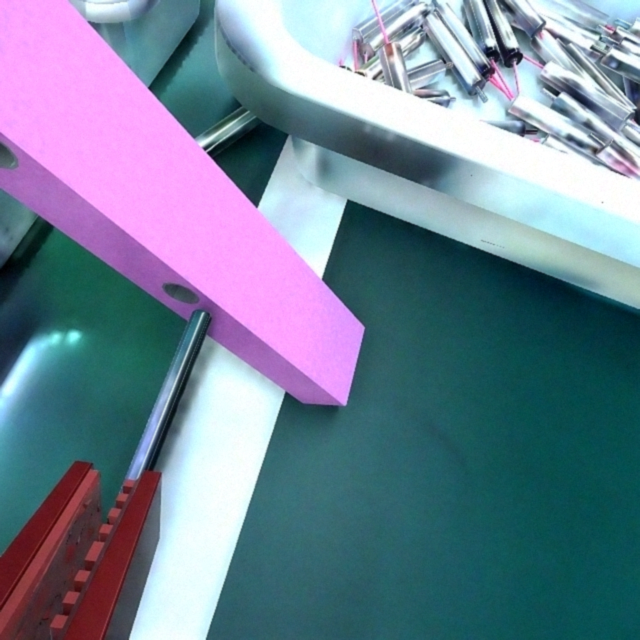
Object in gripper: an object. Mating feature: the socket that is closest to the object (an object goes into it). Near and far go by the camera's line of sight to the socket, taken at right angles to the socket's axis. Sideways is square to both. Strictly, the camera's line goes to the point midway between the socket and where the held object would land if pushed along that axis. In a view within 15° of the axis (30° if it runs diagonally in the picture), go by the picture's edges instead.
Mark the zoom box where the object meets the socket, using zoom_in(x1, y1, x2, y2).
zoom_in(120, 240, 300, 420)
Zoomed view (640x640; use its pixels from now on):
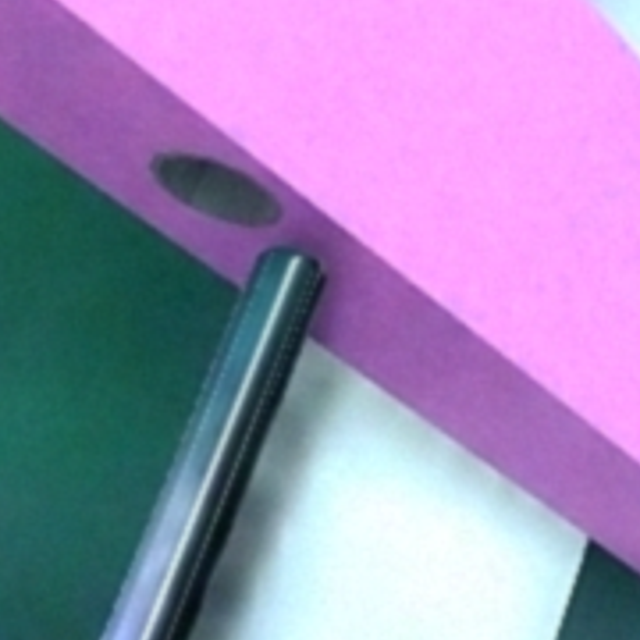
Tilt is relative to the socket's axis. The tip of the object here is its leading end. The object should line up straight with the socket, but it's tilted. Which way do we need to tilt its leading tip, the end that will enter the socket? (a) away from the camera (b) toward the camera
a
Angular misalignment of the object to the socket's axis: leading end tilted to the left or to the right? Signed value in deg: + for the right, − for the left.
-1.5
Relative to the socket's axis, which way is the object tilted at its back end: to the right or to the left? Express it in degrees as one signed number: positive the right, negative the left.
+1.5
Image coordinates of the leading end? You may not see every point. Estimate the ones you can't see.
x=298, y=254
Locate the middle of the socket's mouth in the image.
x=216, y=190
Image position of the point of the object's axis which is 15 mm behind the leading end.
x=225, y=439
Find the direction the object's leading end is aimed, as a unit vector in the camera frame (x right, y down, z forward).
[0.29, -0.91, 0.29]
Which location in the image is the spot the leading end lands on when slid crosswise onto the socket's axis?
x=200, y=225
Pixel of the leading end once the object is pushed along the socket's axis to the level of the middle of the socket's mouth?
x=312, y=219
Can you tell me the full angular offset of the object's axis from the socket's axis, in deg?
9.5
